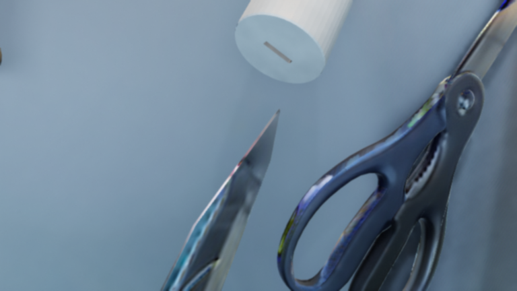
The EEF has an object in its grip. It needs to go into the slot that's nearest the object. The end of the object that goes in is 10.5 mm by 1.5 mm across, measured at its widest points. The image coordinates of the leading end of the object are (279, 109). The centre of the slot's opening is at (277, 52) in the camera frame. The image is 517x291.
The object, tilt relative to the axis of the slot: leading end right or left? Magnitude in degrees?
left, 1 deg
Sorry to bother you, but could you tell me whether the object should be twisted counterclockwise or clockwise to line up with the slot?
Counterclockwise
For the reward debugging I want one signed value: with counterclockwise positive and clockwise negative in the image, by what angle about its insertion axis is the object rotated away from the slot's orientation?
-13°
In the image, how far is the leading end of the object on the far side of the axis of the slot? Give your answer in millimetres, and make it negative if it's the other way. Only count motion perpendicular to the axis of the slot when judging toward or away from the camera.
5.2
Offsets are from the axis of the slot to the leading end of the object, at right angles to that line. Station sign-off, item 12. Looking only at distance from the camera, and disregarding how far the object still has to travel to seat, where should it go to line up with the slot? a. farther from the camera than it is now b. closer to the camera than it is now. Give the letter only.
b
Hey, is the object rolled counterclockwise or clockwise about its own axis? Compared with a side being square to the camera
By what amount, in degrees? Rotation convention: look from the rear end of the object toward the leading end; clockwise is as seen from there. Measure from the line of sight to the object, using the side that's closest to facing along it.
clockwise, 34 deg
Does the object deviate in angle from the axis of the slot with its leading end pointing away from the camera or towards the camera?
towards
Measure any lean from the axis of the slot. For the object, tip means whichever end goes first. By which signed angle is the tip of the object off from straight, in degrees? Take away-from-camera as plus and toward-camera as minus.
-4°
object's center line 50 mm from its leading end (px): (214, 253)
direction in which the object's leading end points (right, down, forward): [0.40, -0.87, 0.28]
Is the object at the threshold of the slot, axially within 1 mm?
no
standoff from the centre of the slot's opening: 16.1 mm
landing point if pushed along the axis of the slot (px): (296, 71)
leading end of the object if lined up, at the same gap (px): (258, 90)
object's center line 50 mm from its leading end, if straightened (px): (212, 252)
